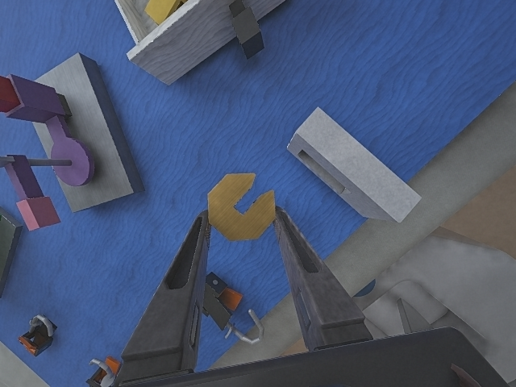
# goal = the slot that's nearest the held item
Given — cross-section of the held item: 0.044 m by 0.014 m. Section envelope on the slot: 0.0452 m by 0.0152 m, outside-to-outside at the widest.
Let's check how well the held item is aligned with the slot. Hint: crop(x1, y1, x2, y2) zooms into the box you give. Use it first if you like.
crop(190, 70, 380, 260)
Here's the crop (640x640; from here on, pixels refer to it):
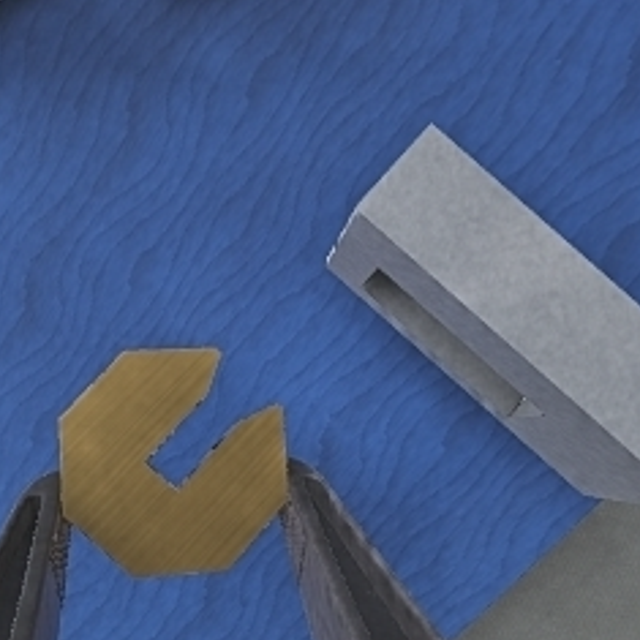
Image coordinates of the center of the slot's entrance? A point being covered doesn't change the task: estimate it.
(446, 347)
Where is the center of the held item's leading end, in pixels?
(244, 383)
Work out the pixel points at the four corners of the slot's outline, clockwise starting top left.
(378, 267), (545, 415), (507, 418), (360, 287)
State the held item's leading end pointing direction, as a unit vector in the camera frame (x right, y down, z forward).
[0.66, -0.74, 0.14]
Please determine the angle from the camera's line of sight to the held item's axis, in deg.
78
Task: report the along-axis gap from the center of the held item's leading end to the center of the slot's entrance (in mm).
35
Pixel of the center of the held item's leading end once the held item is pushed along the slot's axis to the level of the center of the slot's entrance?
(354, 261)
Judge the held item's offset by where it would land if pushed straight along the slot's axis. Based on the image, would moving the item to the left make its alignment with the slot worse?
Yes
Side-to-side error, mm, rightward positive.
-27 mm
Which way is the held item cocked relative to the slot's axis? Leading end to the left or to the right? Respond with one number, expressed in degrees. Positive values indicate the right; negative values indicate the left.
-1
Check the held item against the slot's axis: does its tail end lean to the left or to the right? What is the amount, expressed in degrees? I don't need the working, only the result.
1 degree right
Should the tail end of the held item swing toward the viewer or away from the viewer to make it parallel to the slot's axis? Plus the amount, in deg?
6 degrees away
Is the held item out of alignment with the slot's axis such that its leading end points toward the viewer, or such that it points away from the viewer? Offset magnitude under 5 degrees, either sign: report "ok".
away
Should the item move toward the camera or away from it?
away
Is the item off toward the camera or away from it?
toward
